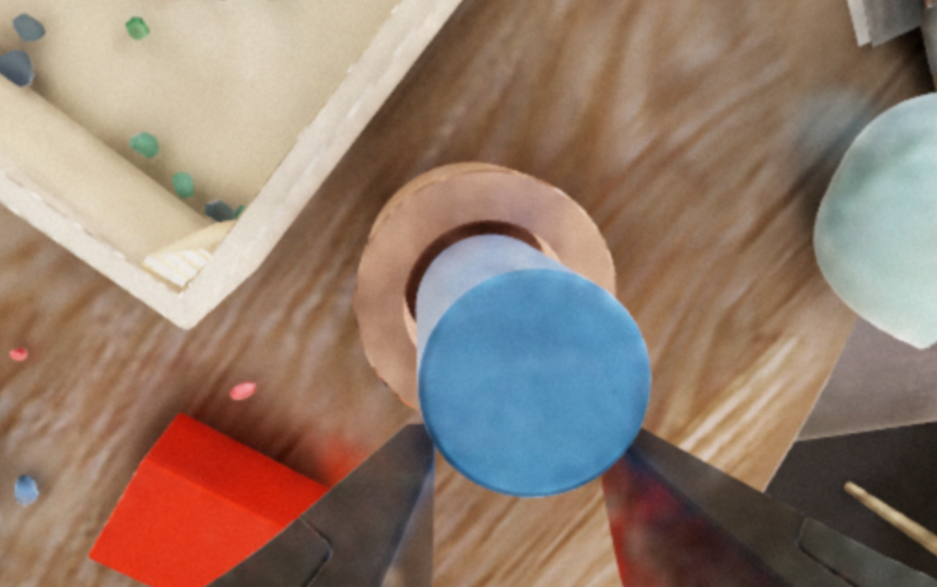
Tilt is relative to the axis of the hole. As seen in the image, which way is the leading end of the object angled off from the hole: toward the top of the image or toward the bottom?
bottom
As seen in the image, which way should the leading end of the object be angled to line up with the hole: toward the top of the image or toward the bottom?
top
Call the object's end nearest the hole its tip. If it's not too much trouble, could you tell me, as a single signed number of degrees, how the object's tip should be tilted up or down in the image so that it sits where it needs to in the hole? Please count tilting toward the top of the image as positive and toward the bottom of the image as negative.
+3.5°
